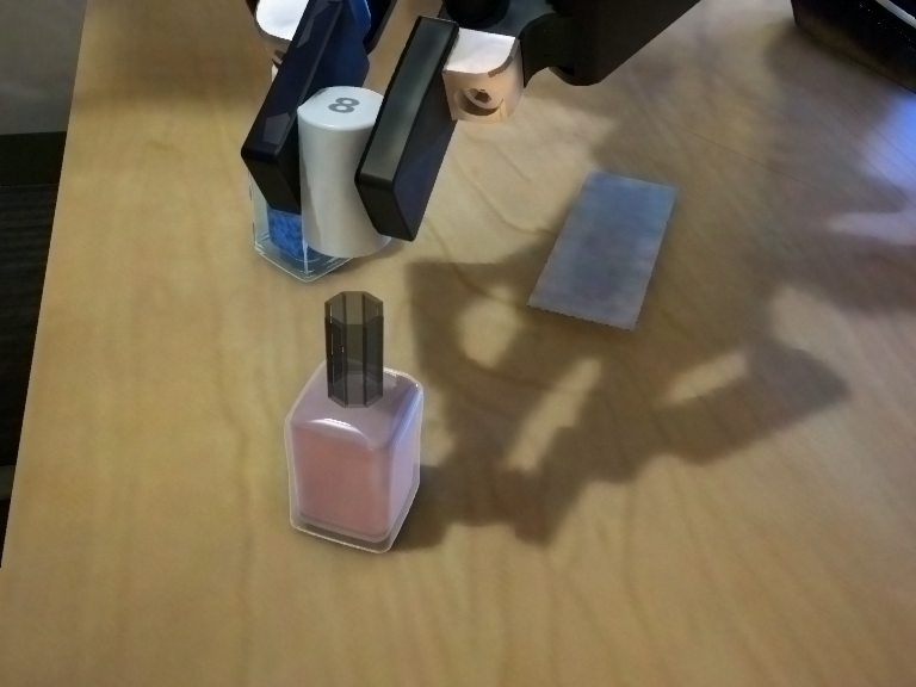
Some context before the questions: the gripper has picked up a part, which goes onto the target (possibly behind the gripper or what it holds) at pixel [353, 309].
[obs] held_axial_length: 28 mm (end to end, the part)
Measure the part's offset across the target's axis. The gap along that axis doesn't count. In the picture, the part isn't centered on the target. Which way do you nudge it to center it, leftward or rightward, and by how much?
Rightward, 1 mm

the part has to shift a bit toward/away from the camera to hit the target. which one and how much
away, 3 mm

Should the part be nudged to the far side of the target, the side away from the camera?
Yes
